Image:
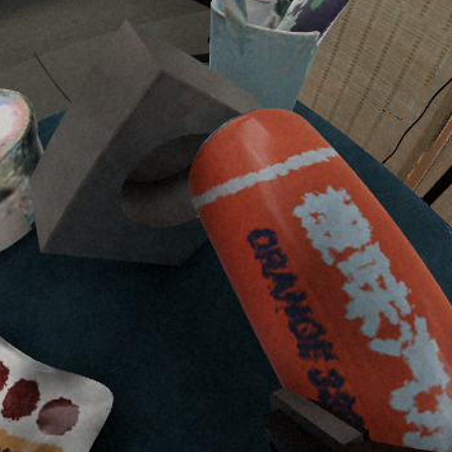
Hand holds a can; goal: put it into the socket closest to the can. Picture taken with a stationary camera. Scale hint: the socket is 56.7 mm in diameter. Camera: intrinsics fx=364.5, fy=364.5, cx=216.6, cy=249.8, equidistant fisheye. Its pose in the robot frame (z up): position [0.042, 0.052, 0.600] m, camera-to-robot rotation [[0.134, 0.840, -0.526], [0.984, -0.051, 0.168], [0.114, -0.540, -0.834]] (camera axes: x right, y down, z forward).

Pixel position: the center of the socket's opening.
(183, 185)
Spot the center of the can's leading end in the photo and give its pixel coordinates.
(247, 158)
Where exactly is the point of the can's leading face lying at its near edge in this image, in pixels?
(229, 117)
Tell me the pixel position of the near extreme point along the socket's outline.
(154, 148)
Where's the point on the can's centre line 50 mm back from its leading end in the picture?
(314, 259)
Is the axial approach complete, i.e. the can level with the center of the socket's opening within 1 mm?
no
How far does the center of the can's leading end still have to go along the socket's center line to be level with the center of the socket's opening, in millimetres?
12.5 mm
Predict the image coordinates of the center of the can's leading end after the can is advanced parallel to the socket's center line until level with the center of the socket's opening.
(234, 138)
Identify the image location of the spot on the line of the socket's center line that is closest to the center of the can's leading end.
(194, 205)
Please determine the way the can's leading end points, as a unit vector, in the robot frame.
[-0.96, -0.28, -0.01]
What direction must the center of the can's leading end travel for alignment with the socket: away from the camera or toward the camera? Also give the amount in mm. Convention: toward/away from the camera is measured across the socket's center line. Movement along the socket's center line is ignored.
away, 9.2 mm
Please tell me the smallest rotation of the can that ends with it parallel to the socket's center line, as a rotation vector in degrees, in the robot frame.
[0, 0, 1]
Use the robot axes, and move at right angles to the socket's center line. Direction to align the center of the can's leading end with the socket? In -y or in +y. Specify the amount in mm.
-y, 20.4 mm
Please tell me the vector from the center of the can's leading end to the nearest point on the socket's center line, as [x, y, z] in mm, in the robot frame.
[6.1, -20.4, -21.3]
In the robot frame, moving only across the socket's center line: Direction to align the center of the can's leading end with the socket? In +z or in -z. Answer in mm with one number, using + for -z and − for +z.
21.3
